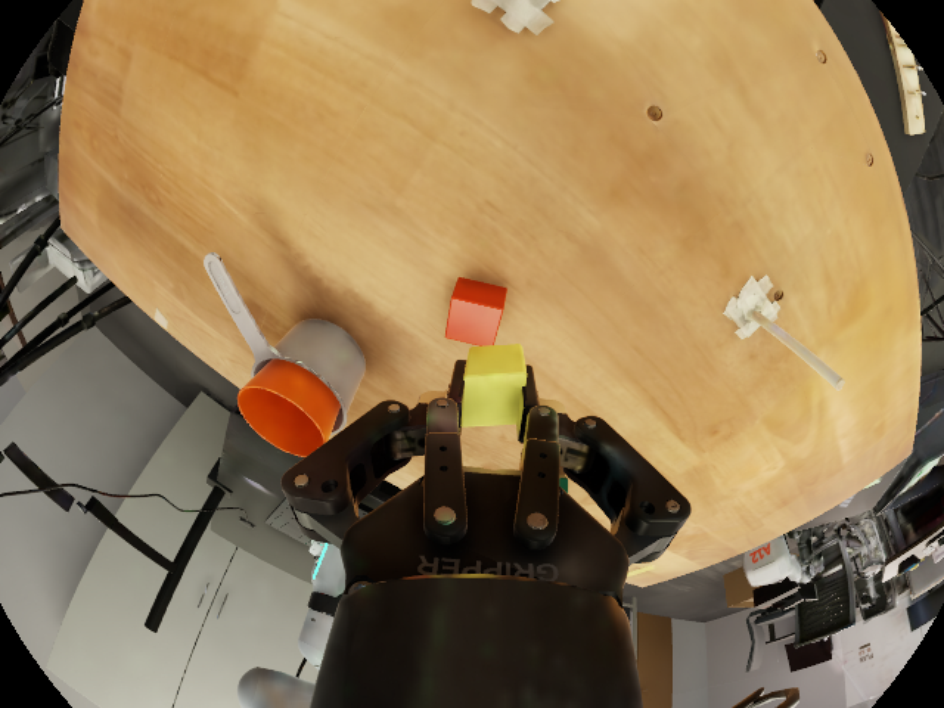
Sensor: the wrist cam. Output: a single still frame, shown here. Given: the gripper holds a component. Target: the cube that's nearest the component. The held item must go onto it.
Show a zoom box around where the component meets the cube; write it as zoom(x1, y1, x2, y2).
zoom(420, 260, 620, 460)
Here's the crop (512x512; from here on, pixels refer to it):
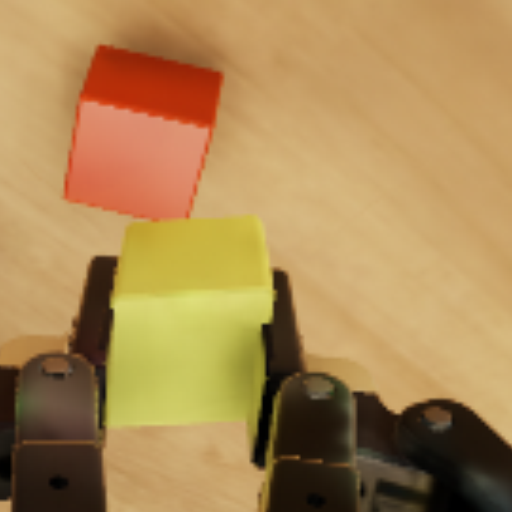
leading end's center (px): (186, 278)
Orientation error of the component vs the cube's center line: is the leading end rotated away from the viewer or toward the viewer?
away
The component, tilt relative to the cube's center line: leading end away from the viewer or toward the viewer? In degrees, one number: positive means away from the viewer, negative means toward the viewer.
16
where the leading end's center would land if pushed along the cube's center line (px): (204, 176)
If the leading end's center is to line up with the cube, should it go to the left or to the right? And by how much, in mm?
left, 17.1 mm
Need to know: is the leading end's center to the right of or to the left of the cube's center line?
right
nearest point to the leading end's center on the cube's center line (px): (106, 265)
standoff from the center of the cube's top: 37.9 mm
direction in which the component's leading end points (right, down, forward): [0.06, -0.40, 0.91]
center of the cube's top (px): (134, 165)
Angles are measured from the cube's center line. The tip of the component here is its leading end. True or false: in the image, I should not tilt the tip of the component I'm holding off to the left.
True
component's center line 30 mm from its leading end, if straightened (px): (167, 381)
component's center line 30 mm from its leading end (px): (183, 350)
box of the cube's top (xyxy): [60, 95, 214, 231]
